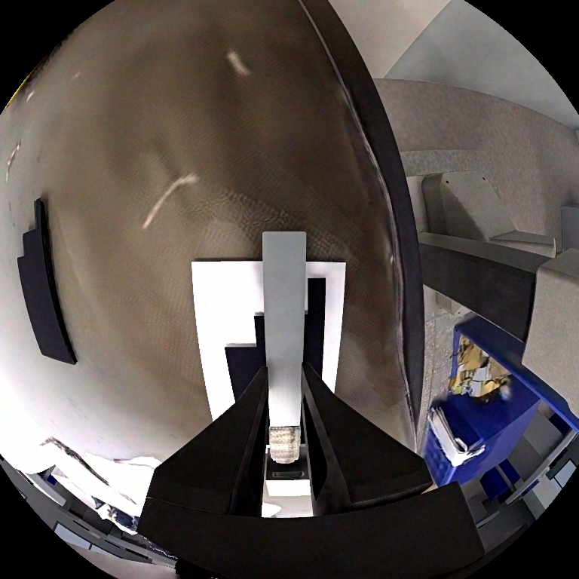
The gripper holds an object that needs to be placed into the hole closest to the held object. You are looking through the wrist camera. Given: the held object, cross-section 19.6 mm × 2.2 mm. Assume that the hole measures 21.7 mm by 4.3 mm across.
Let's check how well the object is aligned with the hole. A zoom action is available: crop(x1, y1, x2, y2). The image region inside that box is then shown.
crop(230, 390, 330, 490)
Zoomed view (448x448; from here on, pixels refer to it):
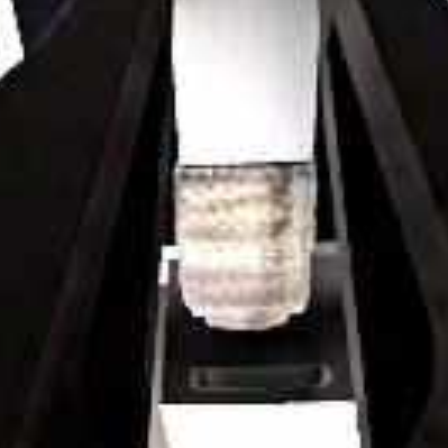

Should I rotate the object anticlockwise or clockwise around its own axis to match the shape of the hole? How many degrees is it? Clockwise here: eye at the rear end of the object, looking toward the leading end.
clockwise, 2°

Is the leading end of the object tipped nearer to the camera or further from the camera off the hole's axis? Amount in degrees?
0°

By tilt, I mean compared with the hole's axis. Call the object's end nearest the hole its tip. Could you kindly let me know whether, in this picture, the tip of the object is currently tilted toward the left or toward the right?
The tip is tilted toward the left.

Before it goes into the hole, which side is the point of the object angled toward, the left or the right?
It's angled toward the left.
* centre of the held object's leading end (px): (246, 324)
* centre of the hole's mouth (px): (260, 377)
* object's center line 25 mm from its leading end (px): (245, 240)
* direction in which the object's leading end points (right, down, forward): [-0.01, 0.96, 0.29]
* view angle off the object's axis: 31°
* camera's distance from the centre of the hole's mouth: 19.3 cm
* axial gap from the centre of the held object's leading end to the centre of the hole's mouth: 16.3 mm
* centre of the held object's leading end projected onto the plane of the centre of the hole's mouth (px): (250, 369)
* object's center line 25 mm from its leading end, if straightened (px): (240, 240)
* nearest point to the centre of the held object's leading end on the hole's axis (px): (257, 333)
